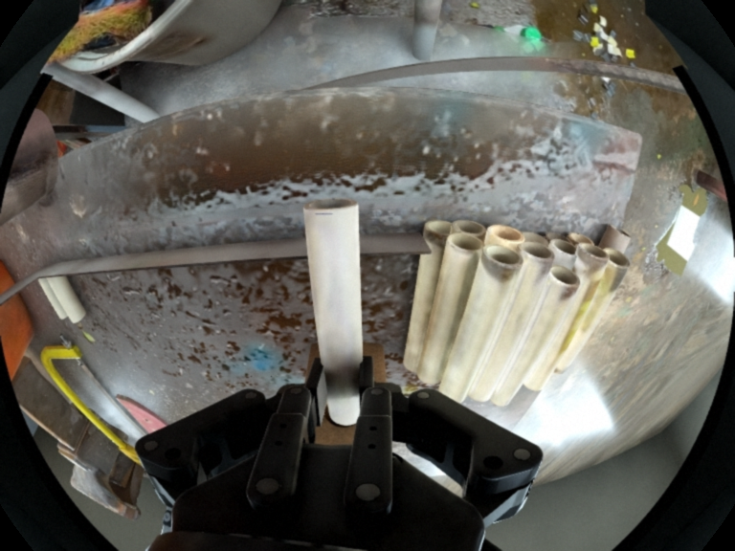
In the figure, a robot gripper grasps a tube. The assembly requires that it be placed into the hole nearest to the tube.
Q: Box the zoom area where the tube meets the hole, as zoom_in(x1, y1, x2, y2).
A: zoom_in(220, 330, 400, 510)
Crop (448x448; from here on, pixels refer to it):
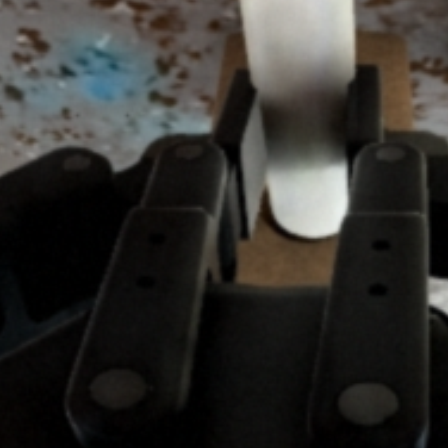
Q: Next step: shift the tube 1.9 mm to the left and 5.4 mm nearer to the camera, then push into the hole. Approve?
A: No. That move goes the wrong way. Swing the tube's rear end 21° nearer to the camera, pivoting on its leading end. Shift the tube 1.9 mm to the left and 5.4 mm further from the camera. Then guide it straight in.
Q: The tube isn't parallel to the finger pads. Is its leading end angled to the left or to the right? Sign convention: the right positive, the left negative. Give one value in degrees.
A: 0
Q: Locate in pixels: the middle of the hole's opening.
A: (307,194)
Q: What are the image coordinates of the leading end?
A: (315,203)
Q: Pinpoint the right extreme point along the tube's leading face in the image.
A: (359,199)
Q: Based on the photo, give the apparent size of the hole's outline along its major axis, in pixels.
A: 103 px
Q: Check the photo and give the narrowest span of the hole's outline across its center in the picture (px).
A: 94 px
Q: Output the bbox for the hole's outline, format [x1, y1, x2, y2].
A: [256, 147, 358, 242]
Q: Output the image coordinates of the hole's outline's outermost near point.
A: (312,242)
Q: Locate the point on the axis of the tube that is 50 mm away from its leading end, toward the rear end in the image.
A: (301,55)
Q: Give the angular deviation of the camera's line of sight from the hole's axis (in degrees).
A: 18°
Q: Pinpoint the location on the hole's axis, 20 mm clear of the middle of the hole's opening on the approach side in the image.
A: (304,168)
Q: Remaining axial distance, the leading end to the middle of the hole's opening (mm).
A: 7.8 mm
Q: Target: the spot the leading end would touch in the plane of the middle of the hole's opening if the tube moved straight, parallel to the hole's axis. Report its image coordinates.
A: (316,212)
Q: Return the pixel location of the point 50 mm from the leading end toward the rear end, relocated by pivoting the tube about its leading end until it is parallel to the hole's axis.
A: (309,127)
